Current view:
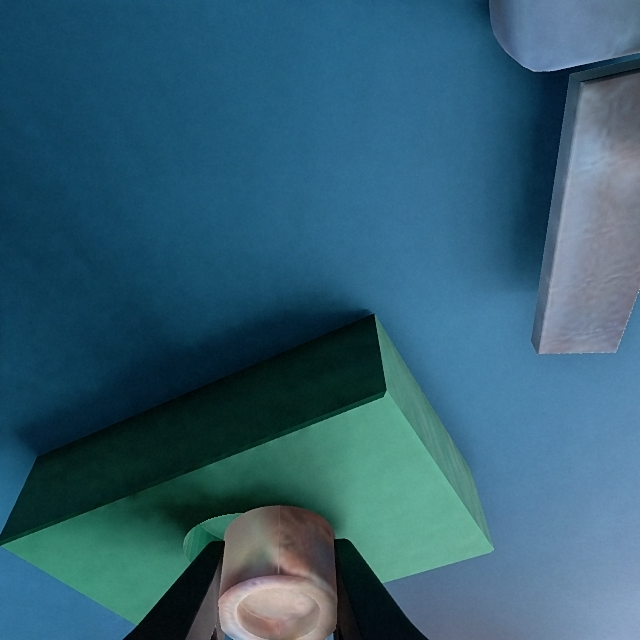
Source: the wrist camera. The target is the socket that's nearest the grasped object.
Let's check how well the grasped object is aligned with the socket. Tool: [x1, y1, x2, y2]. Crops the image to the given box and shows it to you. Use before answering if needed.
[120, 310, 450, 640]
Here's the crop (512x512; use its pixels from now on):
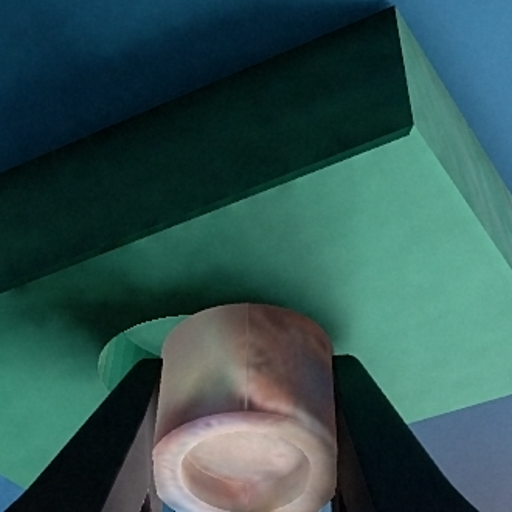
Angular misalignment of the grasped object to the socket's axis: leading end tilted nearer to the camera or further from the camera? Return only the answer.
further
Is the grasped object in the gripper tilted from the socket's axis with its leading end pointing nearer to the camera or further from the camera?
further
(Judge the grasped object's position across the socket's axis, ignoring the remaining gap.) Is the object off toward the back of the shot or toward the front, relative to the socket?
Toward the front
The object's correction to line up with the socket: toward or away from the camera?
Away
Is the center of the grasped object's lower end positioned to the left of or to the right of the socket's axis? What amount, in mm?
right, 5.6 mm
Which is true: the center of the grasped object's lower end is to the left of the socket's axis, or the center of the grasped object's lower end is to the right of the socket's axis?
right
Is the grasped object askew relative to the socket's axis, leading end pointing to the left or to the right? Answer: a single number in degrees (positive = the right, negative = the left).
-0.1
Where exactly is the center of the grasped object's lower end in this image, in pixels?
[248, 358]
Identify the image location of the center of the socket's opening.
[203, 374]
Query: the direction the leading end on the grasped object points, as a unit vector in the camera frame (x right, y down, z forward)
[-0.03, -0.54, 0.84]
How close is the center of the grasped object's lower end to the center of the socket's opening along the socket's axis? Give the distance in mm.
1.1 mm
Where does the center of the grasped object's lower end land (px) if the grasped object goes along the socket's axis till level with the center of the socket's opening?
[248, 350]
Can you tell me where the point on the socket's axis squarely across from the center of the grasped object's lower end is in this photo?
[202, 382]
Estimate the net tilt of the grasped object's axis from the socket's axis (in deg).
5.2°
